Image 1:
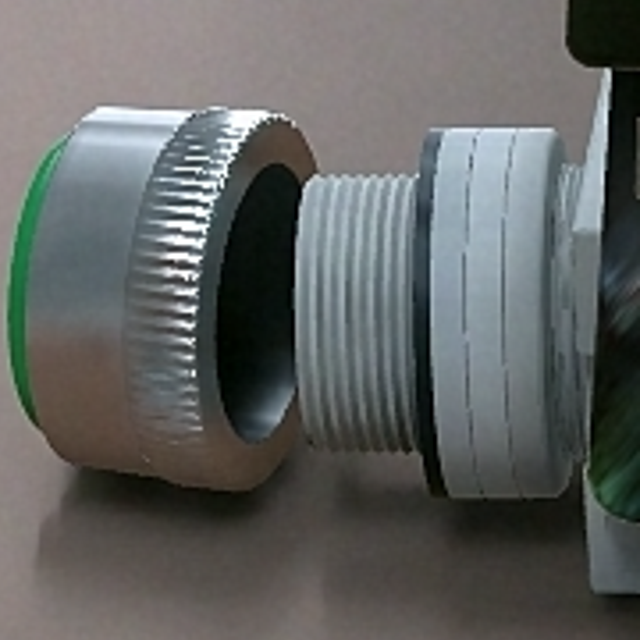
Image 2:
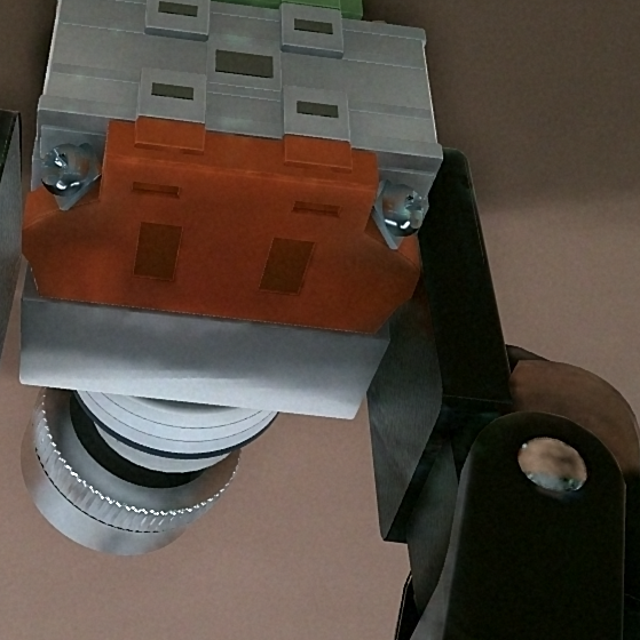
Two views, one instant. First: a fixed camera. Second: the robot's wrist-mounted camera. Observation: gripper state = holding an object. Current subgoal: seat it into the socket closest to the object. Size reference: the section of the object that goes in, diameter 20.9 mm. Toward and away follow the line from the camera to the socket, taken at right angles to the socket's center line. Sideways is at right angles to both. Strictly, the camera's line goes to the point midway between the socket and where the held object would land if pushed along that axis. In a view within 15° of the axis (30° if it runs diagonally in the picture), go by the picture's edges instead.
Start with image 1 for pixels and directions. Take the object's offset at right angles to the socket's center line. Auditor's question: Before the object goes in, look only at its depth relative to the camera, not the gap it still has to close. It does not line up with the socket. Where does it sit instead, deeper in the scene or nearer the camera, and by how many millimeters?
Nearer the camera, 1.7 mm
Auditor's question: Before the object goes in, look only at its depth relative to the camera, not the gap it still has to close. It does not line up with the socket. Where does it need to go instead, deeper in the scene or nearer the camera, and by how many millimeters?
Deeper in the scene, 1.7 mm
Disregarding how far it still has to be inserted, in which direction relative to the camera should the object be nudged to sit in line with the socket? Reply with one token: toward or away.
away
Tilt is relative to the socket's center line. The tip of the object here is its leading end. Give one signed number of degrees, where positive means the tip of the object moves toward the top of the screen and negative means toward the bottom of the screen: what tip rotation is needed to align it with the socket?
6
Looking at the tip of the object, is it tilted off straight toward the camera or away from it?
Toward
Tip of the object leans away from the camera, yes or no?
No
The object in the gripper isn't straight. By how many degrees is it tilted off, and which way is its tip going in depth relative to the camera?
12°, tip toward the camera
